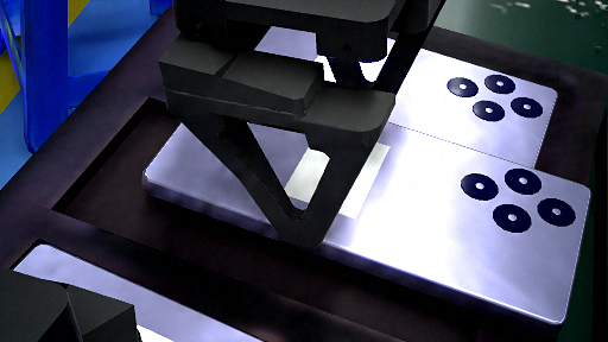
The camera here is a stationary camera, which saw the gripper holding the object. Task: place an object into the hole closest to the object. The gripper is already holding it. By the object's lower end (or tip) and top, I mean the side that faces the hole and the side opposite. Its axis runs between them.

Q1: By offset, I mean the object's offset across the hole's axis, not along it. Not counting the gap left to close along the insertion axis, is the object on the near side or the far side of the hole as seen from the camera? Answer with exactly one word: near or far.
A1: far
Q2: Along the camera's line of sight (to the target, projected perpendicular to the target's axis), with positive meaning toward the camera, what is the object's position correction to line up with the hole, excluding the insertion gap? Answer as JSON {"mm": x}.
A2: {"mm": 11.3}
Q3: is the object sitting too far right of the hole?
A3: yes
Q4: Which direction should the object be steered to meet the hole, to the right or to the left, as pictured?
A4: It should be steered to the left.
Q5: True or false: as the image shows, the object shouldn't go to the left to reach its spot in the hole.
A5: False
